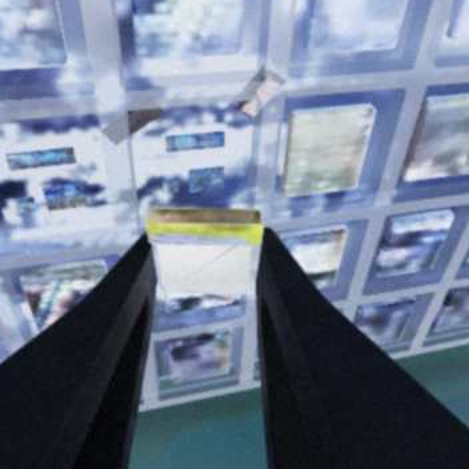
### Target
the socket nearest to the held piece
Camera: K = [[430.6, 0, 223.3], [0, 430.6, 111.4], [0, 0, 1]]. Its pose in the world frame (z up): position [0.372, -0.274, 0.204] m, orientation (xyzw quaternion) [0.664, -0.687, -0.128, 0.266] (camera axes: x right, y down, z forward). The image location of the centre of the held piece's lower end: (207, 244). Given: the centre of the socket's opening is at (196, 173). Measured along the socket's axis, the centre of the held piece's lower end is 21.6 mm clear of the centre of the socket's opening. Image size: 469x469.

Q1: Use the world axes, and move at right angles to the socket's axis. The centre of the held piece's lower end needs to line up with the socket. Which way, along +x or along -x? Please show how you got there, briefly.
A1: Move right ≈ 1.1 mm, along [0.15, -0.99, 0.00]
Move to the far side ≈ -4.8 mm, along [-0.99, -0.15, 0.00]
x: 1.1 × 0.15 + -4.8 × -0.99 = 4.9 mm
Answer: +x
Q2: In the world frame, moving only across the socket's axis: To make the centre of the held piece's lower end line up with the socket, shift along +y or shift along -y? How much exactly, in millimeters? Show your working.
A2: Move right ≈ 1.1 mm, along [0.15, -0.99, 0.00]
Move to the far side ≈ -4.8 mm, along [-0.99, -0.15, 0.00]
y: 1.1 × -0.99 + -4.8 × -0.15 = -0.4 mm
Answer: -y, 0.4 mm
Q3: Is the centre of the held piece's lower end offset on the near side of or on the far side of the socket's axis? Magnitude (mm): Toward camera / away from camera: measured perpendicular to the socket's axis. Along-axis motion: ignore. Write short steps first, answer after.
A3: Leading end at (207, 244), socket at (196, 173)
Gap along the axis ≈ 21.6 mm
Pushed straight in, it lands at (195, 187)
Its miss has a component of 12.5 px to the far side
Scale that way ≈ 2.59 px/mm
Offset = 12.5 / 2.59 = 4.8 mm
Answer: Far side, 4.8 mm
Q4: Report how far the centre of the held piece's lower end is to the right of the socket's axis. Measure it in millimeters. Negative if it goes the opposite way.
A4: -1.1
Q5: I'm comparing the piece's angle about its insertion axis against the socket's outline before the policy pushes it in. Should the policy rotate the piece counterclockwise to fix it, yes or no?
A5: No.
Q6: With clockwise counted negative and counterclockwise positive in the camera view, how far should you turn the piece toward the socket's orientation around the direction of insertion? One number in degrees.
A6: -3°
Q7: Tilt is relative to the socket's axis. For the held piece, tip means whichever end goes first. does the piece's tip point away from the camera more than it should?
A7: no
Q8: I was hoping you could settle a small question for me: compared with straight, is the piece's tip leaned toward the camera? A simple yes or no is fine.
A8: Yes
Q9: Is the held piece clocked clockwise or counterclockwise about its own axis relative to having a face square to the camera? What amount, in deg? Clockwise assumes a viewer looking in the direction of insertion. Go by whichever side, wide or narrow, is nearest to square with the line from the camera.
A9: Counterclockwise, 4 deg
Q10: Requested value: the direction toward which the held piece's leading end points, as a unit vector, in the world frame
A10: [0.17, -0.21, -0.96]
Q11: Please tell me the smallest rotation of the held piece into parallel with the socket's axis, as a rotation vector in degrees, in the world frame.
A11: [12, 10, 0]
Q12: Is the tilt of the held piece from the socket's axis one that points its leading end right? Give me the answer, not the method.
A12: Yes
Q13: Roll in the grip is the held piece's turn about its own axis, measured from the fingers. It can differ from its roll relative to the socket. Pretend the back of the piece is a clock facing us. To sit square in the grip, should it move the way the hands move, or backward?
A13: It should move the way the hands move, 3°.
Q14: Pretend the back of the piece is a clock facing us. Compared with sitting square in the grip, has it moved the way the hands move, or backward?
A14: It has moved backward, 3°.
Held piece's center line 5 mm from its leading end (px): (206, 263)
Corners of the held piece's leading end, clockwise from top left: (147, 205), (262, 207), (256, 276), (162, 275)
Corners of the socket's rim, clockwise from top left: (123, 110), (263, 99), (253, 222), (138, 238)
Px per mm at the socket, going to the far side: 2.6
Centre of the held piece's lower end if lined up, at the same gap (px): (209, 230)
